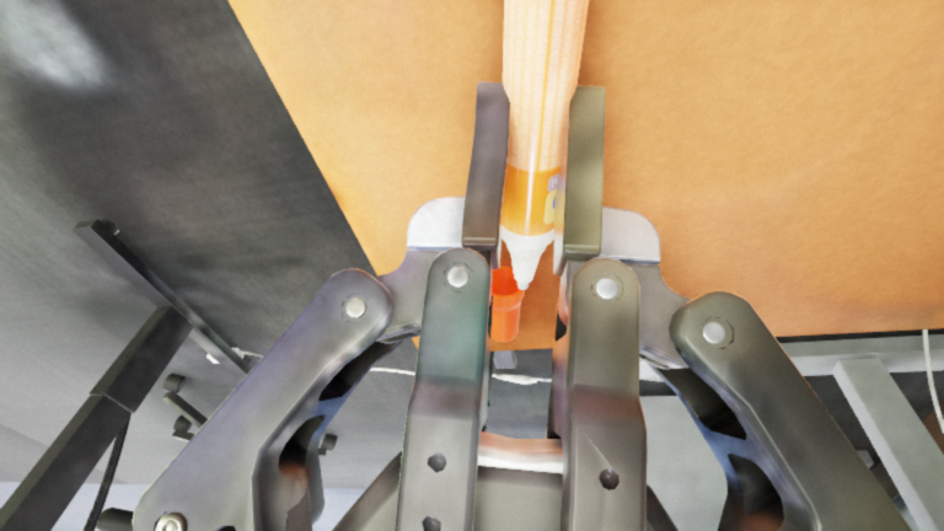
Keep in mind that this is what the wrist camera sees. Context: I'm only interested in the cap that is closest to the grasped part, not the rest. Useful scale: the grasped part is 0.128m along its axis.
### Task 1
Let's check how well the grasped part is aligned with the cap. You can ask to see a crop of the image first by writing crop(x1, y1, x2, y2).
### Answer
crop(440, 220, 580, 360)
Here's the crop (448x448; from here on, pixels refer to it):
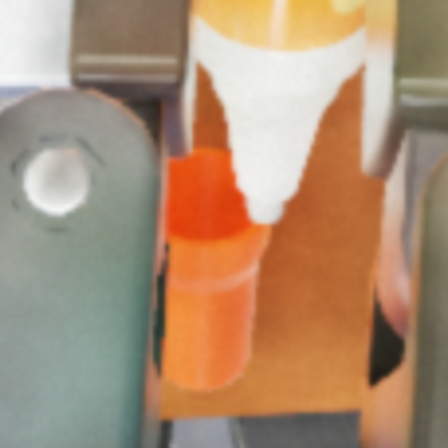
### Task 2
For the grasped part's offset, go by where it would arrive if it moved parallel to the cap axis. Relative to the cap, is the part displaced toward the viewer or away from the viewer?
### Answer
Toward the viewer
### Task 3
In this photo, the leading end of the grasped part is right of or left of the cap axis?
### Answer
Right
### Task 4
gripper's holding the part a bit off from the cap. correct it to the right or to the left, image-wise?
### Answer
to the left
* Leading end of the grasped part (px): [264, 215]
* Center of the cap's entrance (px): [204, 196]
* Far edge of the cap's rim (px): [207, 154]
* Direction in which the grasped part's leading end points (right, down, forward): [0.03, 0.70, 0.71]
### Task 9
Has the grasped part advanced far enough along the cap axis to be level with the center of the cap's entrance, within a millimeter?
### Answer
No
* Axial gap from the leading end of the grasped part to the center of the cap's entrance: 4.1 mm
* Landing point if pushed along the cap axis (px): [262, 242]
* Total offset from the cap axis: 8.7 mm
